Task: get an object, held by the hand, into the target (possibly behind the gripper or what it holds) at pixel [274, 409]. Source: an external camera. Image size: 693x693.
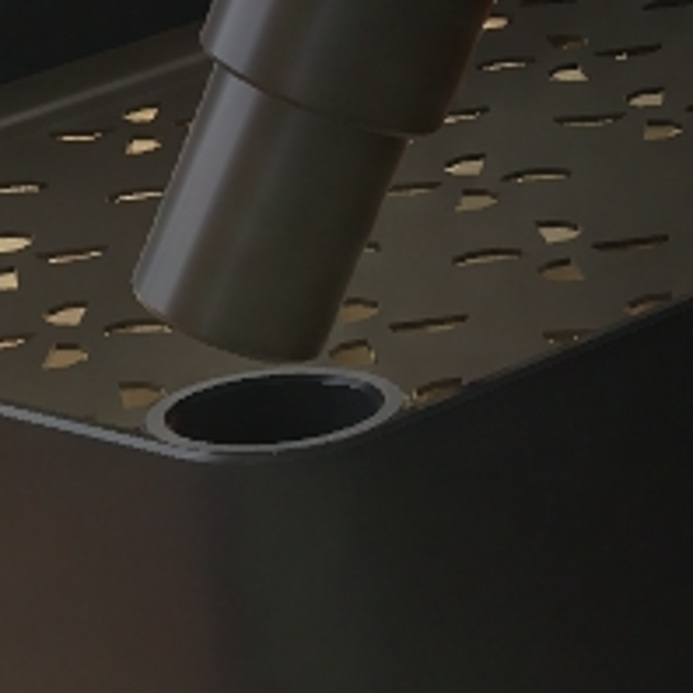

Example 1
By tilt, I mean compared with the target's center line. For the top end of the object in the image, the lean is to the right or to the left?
right
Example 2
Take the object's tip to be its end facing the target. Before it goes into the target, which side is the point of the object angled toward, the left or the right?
It's angled toward the left.
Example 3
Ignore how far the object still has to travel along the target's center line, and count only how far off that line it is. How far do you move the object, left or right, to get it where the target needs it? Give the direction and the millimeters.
2.7 mm right
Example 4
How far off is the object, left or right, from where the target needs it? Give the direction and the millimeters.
2.7 mm left
